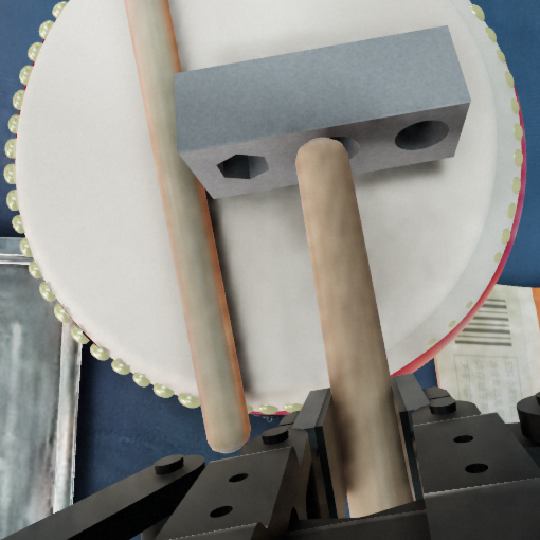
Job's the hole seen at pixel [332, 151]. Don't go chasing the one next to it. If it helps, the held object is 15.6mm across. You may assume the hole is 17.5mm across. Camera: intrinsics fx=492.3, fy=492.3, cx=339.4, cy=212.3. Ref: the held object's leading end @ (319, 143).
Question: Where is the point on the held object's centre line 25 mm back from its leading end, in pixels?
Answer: (333, 223)
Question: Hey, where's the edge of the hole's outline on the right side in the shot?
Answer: (359, 146)
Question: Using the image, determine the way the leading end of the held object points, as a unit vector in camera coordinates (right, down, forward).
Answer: [-0.17, -0.94, 0.29]
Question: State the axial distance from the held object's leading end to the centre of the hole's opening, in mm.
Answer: 3
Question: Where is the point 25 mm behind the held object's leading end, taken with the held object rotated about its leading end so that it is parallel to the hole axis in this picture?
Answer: (332, 221)
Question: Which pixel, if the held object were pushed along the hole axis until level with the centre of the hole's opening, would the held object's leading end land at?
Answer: (317, 134)
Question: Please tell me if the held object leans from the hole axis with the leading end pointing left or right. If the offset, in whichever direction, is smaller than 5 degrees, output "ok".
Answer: ok
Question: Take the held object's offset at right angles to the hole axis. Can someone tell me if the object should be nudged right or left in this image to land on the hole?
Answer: It should be nudged right.
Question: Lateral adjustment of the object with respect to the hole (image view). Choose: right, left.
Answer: Right
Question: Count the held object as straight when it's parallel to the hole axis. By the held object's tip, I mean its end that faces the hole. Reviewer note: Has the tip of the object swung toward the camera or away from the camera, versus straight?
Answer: The tip has swung 6° toward the camera.
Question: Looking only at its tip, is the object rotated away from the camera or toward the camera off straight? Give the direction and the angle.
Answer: Toward the camera, 6°
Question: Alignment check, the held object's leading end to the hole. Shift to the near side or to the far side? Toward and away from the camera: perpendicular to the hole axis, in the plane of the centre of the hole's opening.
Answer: far side
